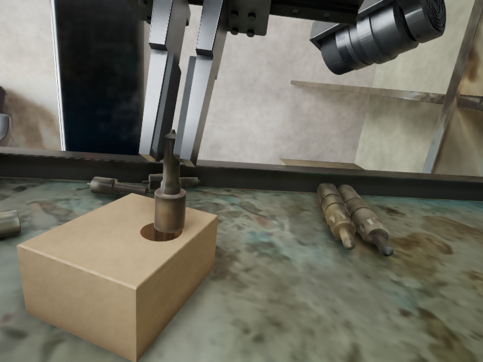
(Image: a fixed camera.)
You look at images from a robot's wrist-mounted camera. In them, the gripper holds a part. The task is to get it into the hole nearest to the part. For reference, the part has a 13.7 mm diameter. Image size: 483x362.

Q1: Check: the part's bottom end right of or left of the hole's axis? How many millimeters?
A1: 3.5 mm right
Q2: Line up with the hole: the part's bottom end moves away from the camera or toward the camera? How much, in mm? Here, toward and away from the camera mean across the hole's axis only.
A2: 4.2 mm toward
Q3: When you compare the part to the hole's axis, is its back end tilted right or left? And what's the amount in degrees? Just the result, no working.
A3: 0°
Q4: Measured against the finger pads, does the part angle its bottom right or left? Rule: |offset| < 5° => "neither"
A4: neither
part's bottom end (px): [169, 226]
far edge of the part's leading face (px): [169, 219]
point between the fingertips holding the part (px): [169, 158]
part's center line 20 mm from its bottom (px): [170, 185]
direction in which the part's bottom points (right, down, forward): [-0.11, 0.94, 0.33]
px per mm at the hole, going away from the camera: 1.1
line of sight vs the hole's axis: 61°
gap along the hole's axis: 0.3 mm
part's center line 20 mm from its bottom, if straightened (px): [170, 185]
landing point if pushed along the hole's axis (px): [169, 226]
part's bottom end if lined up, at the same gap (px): [161, 230]
